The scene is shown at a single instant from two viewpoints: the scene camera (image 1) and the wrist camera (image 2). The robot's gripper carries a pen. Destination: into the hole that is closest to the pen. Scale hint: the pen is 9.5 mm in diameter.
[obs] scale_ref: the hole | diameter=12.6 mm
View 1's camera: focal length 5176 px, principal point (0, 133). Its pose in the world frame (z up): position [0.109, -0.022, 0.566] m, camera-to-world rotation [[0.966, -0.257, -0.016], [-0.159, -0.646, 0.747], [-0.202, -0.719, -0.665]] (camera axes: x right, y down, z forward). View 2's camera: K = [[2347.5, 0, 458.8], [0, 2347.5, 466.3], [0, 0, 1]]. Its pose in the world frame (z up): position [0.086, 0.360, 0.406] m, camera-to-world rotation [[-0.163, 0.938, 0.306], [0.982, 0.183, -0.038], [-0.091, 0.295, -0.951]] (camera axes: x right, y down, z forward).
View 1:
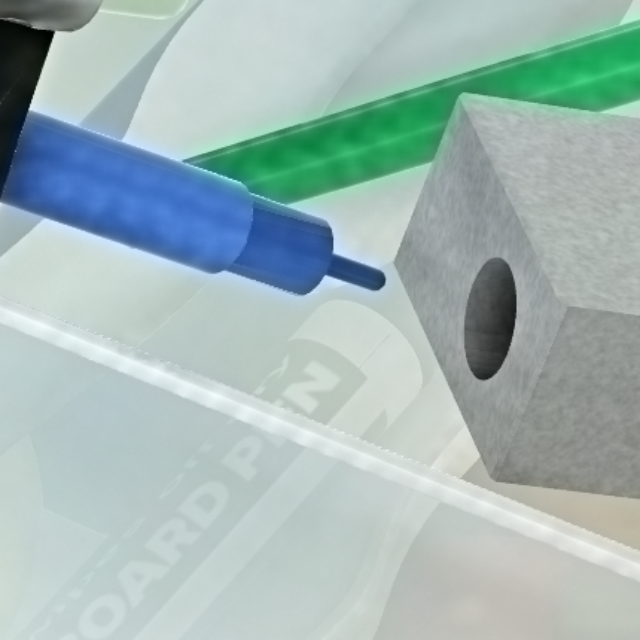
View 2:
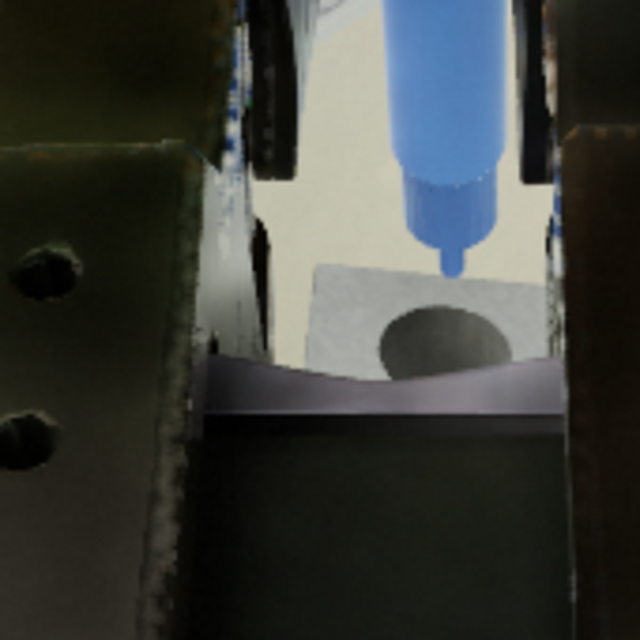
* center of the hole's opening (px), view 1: (489, 318)
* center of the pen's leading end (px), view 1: (383, 282)
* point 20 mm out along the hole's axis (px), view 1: (307, 294)
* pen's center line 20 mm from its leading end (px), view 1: (224, 228)
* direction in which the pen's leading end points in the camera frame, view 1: [0.82, 0.28, 0.51]
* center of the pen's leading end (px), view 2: (452, 272)
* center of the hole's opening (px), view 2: (445, 352)
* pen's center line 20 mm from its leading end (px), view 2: (448, 138)
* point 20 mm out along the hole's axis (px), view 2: (466, 190)
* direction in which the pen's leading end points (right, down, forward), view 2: [0.01, 0.47, 0.88]
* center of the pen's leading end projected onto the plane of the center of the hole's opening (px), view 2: (439, 374)
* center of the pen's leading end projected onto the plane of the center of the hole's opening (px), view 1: (500, 298)
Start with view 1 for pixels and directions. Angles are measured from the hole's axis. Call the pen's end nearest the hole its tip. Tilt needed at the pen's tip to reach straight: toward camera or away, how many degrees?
Toward, 13°
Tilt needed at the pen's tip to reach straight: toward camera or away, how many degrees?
Toward, 13°
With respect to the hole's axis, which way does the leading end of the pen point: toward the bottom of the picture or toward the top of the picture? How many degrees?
9° down
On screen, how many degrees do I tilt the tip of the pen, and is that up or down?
9°, up
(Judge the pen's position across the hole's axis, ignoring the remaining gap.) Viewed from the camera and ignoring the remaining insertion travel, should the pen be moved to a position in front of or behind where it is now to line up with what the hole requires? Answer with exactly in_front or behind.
behind
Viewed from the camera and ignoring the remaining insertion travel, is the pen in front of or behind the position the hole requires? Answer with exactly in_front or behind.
in_front
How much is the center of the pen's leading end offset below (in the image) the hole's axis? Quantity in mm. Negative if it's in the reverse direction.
-2.2
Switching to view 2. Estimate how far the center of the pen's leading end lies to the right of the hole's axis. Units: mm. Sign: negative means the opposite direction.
-0.3
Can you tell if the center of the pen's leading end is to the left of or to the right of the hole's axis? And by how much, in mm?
0.3 mm left
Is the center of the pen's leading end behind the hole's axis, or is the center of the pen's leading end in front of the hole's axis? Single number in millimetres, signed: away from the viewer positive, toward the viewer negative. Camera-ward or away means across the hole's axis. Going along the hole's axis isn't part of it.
-2.9
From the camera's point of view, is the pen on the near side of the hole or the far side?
The near side.
